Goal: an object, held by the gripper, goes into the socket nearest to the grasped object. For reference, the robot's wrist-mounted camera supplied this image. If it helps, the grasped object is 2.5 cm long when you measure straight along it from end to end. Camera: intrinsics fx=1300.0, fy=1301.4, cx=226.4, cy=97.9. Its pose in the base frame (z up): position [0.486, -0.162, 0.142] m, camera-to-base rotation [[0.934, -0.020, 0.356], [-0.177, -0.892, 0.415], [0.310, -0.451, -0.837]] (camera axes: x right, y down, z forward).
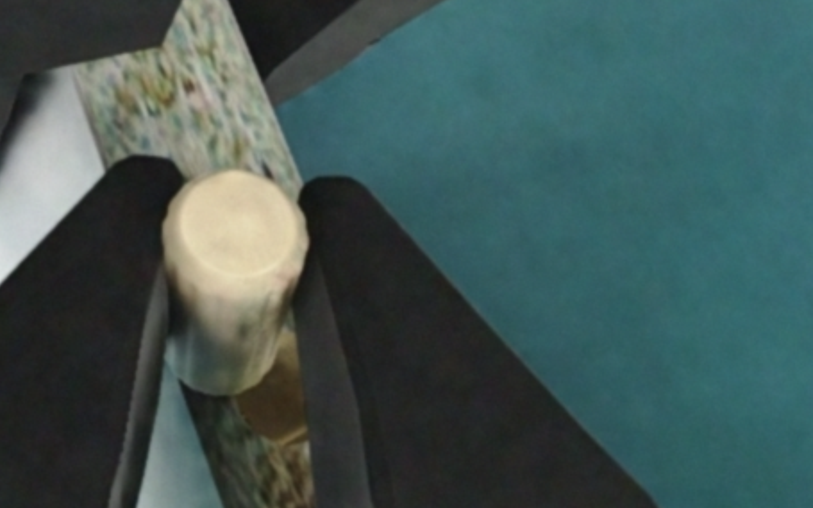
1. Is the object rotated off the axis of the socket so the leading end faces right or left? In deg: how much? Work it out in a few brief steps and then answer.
Leading end at x=217, y=347
20 mm back along its center line: x=232, y=250
If it were straight, that would be at x=323, y=245
The difference has a component of 87.7 px left
At about 16.69 px/mm, that's 87.7 / 16.69 = 5.3 mm
Its tail end leans asin(5.3 / 20) = 15° that way, so its leading end points right
=> 15° right
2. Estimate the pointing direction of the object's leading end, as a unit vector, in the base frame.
[0.26, -0.02, -0.96]
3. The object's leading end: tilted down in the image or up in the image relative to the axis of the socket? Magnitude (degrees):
2° up
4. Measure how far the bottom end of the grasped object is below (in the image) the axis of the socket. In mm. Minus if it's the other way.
-1.2
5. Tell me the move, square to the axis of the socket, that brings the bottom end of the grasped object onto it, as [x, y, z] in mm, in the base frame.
[6.2, -2.4, 0.0]
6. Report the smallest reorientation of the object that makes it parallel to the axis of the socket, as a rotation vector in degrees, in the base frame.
[1, 15, 0]
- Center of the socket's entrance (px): x=287, y=387
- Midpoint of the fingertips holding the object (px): x=242, y=215
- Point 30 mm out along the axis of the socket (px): x=480, y=240
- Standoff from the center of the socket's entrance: 3.8 mm
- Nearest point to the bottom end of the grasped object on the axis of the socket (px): x=306, y=373
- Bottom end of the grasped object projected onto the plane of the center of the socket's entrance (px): x=201, y=363
